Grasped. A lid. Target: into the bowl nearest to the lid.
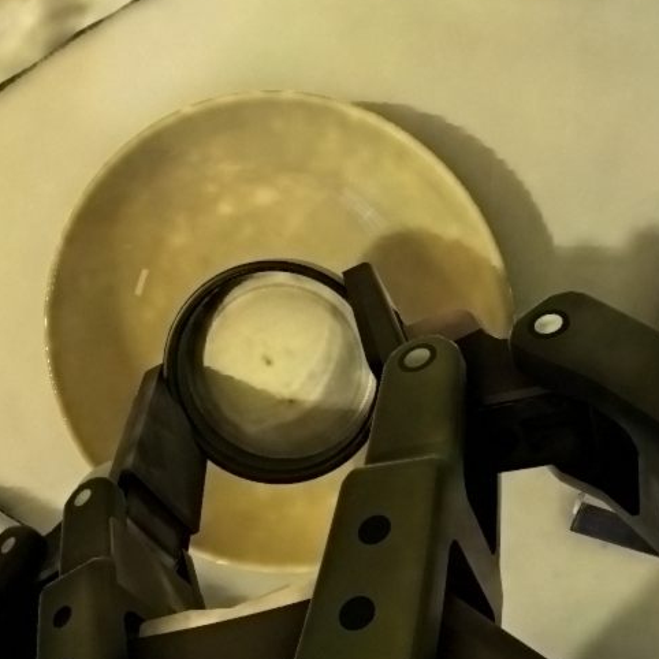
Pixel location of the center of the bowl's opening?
[250, 347]
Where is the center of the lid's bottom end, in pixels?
[281, 364]
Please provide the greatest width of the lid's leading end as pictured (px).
207
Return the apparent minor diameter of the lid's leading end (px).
200
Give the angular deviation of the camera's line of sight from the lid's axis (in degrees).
18
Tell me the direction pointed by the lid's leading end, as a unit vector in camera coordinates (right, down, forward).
[0.18, -0.19, 0.96]
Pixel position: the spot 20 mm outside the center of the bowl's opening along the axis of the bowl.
[227, 360]
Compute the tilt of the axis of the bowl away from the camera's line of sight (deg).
19
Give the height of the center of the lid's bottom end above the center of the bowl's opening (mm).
20.2
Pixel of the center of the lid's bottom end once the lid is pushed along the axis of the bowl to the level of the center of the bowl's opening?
[298, 350]
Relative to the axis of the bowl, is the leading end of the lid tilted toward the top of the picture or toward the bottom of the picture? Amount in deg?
4° up
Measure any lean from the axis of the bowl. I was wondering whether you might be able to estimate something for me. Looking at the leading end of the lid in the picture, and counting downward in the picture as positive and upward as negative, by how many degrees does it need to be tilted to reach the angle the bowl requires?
+4°
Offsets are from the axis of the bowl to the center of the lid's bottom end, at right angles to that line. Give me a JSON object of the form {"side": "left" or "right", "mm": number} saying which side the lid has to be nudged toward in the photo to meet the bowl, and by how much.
{"side": "left", "mm": 13.5}
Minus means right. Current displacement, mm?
-13.5 mm
